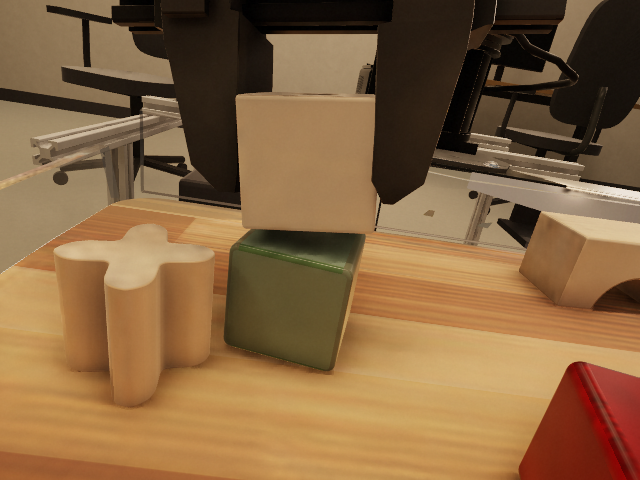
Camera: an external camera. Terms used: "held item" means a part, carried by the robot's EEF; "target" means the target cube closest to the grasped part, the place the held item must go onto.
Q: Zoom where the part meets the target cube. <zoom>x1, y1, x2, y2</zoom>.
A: <zoom>160, 10, 460, 310</zoom>
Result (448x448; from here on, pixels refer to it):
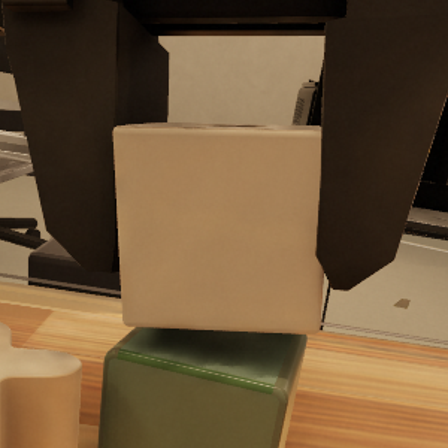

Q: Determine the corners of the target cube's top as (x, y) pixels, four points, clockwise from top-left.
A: [103, 348], [165, 296], [308, 326], [288, 391]

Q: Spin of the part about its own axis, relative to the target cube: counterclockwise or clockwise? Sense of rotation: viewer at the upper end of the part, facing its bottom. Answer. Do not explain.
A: counterclockwise

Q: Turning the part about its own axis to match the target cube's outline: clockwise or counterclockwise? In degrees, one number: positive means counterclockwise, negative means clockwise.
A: -7.8

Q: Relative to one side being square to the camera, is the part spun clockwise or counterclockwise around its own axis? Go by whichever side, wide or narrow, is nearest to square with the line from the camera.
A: clockwise

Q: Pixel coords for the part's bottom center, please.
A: [228, 303]

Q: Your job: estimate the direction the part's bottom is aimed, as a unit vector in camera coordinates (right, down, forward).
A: [-0.02, 0.93, 0.36]

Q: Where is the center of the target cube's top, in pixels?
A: [217, 336]

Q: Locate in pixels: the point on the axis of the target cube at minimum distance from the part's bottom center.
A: [221, 308]

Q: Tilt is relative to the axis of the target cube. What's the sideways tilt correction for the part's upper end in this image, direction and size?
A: Right, 7.5°

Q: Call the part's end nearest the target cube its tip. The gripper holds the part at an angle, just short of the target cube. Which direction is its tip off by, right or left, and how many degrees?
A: Right, 7.5 degrees

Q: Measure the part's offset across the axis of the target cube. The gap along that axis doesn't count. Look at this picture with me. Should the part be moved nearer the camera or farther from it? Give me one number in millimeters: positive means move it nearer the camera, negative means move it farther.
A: +3 mm

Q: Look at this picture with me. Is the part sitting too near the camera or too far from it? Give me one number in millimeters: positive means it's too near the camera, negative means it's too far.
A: -3 mm

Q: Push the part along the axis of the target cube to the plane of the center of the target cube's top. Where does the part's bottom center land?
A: [224, 330]

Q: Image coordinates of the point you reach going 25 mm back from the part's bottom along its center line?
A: [230, 153]

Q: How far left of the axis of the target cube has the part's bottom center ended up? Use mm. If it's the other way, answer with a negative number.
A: -1

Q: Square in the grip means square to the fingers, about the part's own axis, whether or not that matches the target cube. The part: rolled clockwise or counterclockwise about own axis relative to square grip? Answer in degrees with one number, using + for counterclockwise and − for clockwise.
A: 7.2

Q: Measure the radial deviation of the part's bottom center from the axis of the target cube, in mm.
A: 3 mm

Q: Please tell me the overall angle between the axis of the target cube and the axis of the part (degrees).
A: 7.6 degrees
